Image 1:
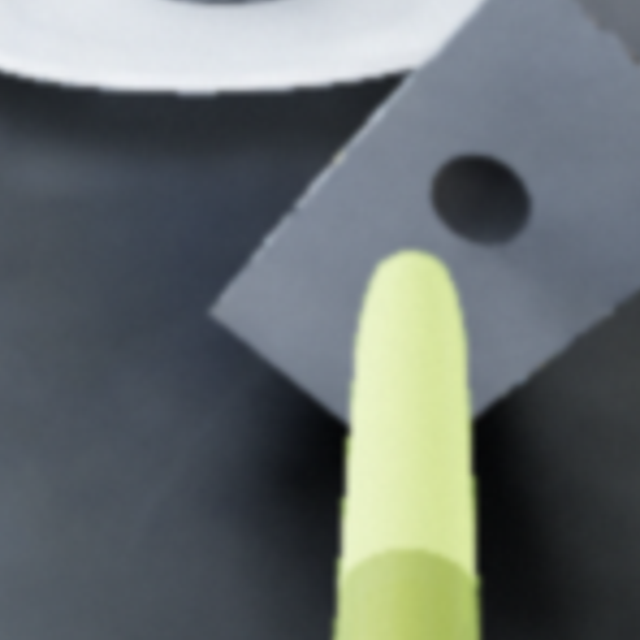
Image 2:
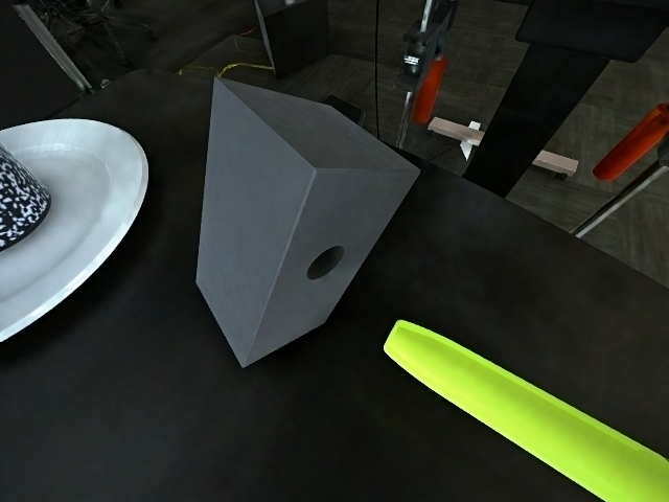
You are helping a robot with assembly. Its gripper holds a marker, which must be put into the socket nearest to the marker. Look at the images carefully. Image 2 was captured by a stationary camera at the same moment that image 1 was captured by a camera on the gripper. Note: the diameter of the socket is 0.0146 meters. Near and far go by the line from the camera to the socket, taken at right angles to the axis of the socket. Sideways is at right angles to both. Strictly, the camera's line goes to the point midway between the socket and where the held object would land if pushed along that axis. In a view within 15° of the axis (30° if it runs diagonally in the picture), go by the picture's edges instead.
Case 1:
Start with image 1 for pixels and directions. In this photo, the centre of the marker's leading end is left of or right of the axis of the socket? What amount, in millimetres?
Left, 2.0 mm

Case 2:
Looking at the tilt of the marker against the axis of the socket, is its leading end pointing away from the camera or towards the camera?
Away

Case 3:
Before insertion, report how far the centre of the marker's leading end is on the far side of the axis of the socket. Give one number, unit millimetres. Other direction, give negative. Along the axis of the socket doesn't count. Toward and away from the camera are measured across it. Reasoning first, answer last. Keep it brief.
Image 1: leading end at (411, 279), socket at (480, 200)
Image 2: leading end at (390, 333), socket at (326, 263)
Let g be the gap along the axis, d the offset away from image 1's camera, and s the offset to the right in image 1
s ≈ -2.0 mm
In image 1 it looks 12.4 mm out along the axis: 0.56 g + 0.83 d + 0.01 s = 12.4
In image 2 it looks 24.0 mm out along the axis: 0.91 g + 0.34 d + 0.23 s = 24.0
Solving: g = 28.5 mm, d = -4.2 mm
=> -4.2

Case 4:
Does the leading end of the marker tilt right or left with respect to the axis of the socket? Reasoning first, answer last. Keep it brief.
Leading end at (411, 279)
50 mm back along its center line: (407, 588)
If it were straight, that would be at (231, 570)
The difference has a component of 157.3 px right
At about 10.96 px/mm, that's 157.3 / 10.96 = 14.4 mm
Its tail end leans asin(14.4 / 50) = 17° that way, so its leading end points left
=> Left
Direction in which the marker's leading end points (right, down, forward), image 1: [0.02, -0.76, 0.65]
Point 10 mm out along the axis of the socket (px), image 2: (346, 286)
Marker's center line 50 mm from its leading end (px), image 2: (636, 480)
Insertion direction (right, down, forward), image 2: [-0.61, -0.67, 0.42]
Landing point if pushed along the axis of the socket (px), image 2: (323, 257)
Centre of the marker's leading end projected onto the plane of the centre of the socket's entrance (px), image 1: (480, 173)
